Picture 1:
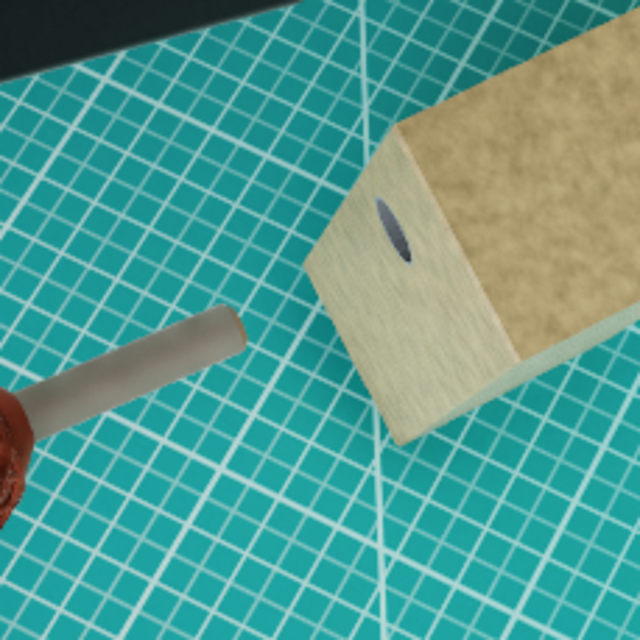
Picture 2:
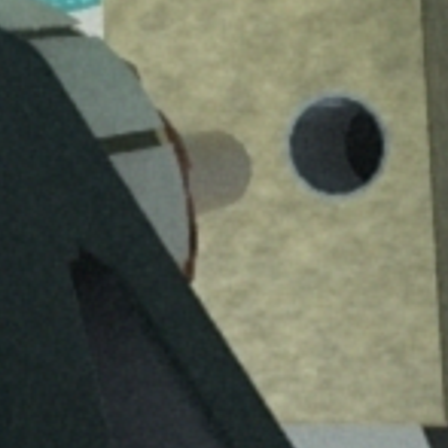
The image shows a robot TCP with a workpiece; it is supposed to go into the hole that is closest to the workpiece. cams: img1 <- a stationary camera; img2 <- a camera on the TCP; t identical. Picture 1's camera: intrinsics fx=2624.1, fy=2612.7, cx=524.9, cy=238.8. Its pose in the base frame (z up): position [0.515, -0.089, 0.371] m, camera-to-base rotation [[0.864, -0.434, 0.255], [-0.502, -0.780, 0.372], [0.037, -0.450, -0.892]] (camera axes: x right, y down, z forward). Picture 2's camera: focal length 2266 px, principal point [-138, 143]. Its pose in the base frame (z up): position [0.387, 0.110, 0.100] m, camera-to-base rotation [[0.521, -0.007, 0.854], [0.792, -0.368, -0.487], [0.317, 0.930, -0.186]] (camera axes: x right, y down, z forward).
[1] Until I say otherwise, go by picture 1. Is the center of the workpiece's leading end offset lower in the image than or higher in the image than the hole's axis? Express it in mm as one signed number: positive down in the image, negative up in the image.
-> +1.9

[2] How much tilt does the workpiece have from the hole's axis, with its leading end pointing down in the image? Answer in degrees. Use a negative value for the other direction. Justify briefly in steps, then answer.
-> Leading end at [238, 324]
20 mm back along its center line: [89, 389]
If it were straight, that would be at [91, 397]
The difference has a component of 8.2 px up in the image
At about 8.24 px/mm, that's 8.2 / 8.24 = 1.0 mm
Its tail end leans asin(1.0 / 20) = 3° that way, so its leading end points down in the image
Answer: +3

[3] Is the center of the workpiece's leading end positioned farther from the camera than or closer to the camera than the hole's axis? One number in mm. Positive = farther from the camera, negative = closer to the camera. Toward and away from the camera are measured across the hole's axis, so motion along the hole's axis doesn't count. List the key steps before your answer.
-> Picture 1: leading end at [238, 324], hole at [394, 231]
Picture 2: leading end at [217, 168], hole at [336, 145]
Let g be the gap along the axis, d the offset away from picture 1's camera, and s the offset downward in picture 1
s ≈ 1.9 mm
In picture 1 it looks 22.3 mm out along the axis: 0.98 g + 0.21 d = 22.3
In picture 2 it looks 1.6 mm across the axis (down is positive): -1.0 d - 0.07 s = 1.6
Solving: g = 23.1 mm, d = -1.7 mm
Answer: -1.7
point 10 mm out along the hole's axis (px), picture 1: [323, 265]
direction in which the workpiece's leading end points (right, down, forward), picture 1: [0.87, -0.38, 0.31]
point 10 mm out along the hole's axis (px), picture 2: [297, 146]
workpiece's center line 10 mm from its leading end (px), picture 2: [173, 178]
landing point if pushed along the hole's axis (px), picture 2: [315, 164]
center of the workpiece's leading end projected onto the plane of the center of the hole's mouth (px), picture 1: [403, 243]

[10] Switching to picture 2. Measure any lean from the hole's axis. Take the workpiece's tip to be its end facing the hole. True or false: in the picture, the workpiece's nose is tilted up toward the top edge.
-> True

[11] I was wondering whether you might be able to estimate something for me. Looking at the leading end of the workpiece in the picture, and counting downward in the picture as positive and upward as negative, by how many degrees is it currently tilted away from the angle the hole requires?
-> -4°
